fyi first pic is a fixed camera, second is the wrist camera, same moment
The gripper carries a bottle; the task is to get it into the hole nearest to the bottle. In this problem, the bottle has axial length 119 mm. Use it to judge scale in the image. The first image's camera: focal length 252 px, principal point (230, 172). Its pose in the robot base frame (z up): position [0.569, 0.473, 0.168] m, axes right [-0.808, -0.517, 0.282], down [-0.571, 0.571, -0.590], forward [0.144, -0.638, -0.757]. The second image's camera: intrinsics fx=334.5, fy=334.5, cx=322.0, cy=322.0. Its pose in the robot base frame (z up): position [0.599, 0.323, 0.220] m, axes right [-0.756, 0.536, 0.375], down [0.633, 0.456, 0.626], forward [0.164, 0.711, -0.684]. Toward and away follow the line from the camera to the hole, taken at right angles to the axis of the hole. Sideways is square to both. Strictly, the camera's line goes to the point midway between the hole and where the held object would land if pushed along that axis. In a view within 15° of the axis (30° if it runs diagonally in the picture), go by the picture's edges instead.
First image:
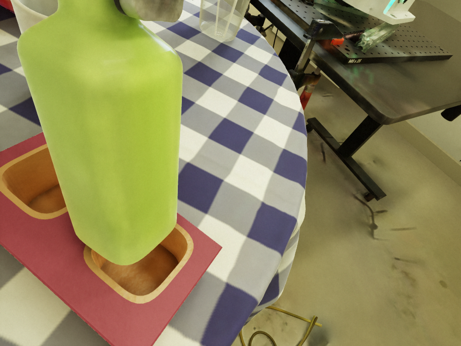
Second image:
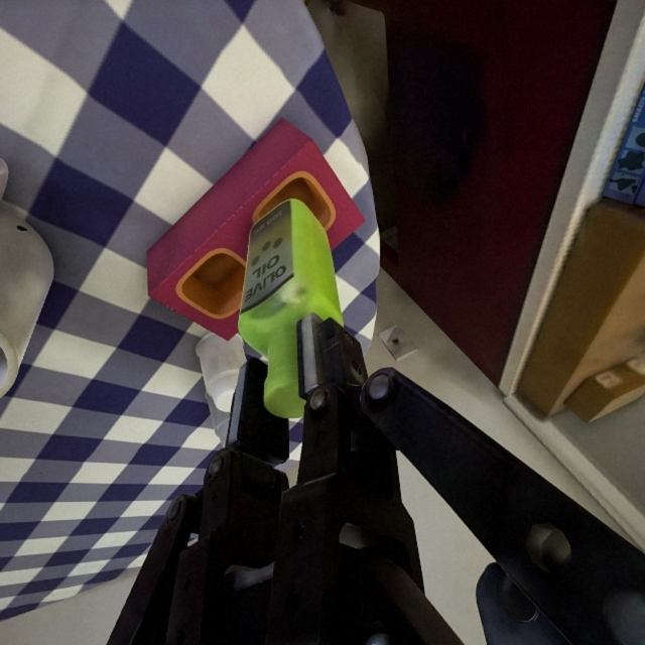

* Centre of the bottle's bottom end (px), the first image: (128, 226)
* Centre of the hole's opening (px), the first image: (142, 247)
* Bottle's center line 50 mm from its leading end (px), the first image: (118, 143)
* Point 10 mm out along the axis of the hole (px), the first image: (142, 240)
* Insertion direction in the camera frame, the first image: [-0.28, 0.59, 0.76]
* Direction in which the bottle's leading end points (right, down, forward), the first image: [-0.17, 0.78, 0.61]
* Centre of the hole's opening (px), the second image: (296, 217)
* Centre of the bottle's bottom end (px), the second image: (289, 235)
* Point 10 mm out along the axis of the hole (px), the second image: (301, 224)
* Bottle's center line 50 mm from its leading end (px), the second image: (294, 284)
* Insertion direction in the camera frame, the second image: [-0.38, -0.63, 0.68]
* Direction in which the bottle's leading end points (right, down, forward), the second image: [-0.12, -0.68, 0.72]
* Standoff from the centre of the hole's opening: 11.3 mm
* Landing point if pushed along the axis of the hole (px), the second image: (283, 227)
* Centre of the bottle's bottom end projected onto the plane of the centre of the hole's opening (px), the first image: (129, 235)
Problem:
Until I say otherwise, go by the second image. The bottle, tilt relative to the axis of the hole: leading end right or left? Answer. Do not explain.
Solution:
Right
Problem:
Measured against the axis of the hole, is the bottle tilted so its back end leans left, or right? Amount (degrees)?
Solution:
Left, 13°
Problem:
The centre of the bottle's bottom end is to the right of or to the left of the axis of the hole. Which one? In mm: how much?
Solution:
Left, 10.0 mm
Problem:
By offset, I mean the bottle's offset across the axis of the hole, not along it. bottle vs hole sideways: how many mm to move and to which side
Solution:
10.0 mm, right
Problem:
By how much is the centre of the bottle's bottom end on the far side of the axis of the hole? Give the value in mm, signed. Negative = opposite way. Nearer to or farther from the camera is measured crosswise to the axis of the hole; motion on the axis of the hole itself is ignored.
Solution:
0.2
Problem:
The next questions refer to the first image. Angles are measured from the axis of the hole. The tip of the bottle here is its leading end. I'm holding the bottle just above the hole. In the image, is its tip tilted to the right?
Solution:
Yes
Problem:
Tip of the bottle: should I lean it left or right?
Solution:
Left.
